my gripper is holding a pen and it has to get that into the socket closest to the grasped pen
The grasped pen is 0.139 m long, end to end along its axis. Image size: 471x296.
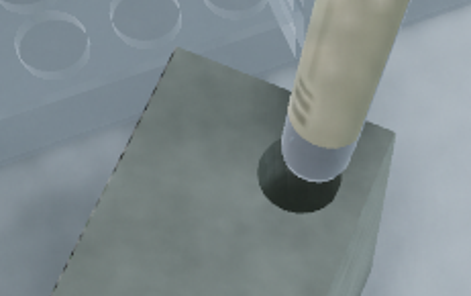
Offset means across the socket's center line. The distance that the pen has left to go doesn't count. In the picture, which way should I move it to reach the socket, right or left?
left
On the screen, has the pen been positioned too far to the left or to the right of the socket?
It has been positioned too far to the right.
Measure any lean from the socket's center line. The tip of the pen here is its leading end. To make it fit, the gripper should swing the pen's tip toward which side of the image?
Right
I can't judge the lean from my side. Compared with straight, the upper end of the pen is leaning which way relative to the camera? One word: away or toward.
away
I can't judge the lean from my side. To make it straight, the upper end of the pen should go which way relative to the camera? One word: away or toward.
toward
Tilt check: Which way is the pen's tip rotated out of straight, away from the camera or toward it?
The tip is rotated 7° toward the camera.
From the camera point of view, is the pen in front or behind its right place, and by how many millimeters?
Behind, 1 mm
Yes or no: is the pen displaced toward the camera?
No
